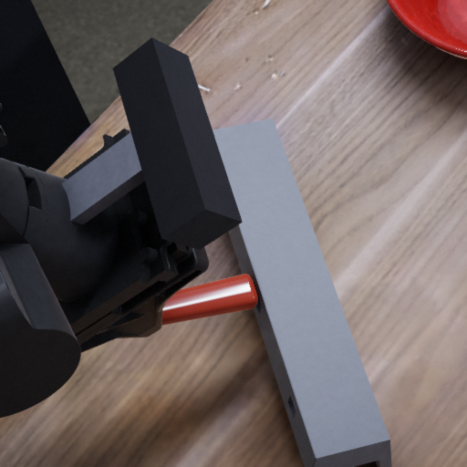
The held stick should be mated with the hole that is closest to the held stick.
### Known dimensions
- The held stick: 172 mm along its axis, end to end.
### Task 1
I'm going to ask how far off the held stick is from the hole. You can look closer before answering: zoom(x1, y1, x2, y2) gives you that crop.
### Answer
zoom(150, 200, 290, 340)
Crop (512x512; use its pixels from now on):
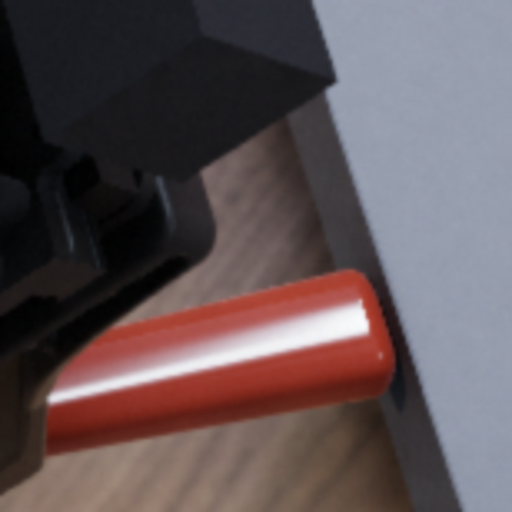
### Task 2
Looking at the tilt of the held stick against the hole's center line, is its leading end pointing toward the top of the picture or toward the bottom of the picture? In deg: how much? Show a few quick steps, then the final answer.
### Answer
Leading end at [384, 328]
50 mm back along its center line: [78, 395]
If it were straight, that would be at [78, 396]
The difference has a component of 0.8 px toward the top of the picture
At about 6.41 px/mm, that's 0.8 / 6.41 = 0.1 mm
Its back end leans asin(0.1 / 50) = 0° that way
Final answer: 0°
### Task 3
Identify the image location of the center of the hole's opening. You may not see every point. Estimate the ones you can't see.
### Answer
[385, 346]
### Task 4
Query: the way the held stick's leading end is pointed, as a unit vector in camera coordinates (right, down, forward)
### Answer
[0.96, -0.20, 0.20]
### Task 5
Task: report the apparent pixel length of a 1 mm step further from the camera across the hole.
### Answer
1.2
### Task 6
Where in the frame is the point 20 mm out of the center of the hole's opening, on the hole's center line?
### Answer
[266, 373]
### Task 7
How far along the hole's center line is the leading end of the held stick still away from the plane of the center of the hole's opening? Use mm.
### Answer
1.8 mm
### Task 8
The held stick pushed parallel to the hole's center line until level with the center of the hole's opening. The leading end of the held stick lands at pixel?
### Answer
[395, 326]
